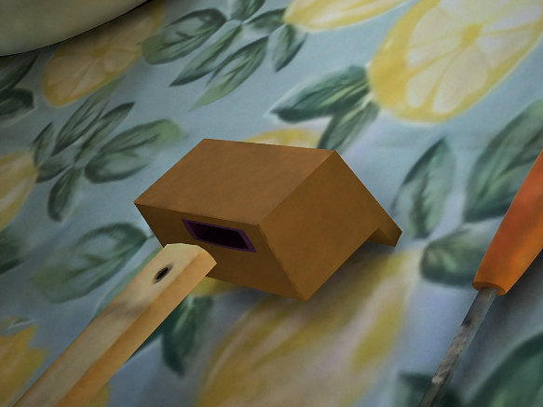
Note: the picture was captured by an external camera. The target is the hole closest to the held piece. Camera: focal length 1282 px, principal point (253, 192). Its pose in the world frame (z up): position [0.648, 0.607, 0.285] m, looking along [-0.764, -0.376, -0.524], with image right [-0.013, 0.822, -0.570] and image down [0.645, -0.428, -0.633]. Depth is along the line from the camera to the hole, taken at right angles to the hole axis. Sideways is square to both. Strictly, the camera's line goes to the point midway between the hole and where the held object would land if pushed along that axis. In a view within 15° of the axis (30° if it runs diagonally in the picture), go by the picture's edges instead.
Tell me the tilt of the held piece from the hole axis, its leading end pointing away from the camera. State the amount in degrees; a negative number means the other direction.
-4
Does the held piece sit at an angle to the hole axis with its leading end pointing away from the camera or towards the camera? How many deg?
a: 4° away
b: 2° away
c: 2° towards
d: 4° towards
d
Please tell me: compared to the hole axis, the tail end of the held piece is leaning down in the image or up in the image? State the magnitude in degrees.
Down, 3°
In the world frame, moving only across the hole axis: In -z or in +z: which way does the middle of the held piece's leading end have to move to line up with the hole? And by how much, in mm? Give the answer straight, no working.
-z, 0.9 mm
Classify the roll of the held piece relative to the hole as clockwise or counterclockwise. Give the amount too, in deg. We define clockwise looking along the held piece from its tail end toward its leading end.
Counterclockwise, 8°
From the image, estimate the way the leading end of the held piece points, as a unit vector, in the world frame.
[-0.71, 0.70, -0.11]
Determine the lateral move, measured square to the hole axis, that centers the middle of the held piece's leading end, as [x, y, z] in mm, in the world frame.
[1.2, 1.1, -0.9]
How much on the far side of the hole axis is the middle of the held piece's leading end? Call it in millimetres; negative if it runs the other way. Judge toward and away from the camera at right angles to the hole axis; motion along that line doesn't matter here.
1.0
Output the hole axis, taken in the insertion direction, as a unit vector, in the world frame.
[-0.72, 0.66, -0.20]
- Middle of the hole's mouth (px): (218, 235)
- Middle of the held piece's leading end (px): (195, 249)
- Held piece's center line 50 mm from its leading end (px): (78, 373)
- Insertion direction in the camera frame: [0.67, -0.63, 0.41]
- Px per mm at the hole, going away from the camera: 1.2
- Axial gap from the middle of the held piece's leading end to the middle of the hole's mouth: 7.9 mm
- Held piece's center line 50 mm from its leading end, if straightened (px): (73, 364)
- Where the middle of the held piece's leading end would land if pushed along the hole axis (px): (213, 232)
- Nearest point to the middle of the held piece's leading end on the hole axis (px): (199, 253)
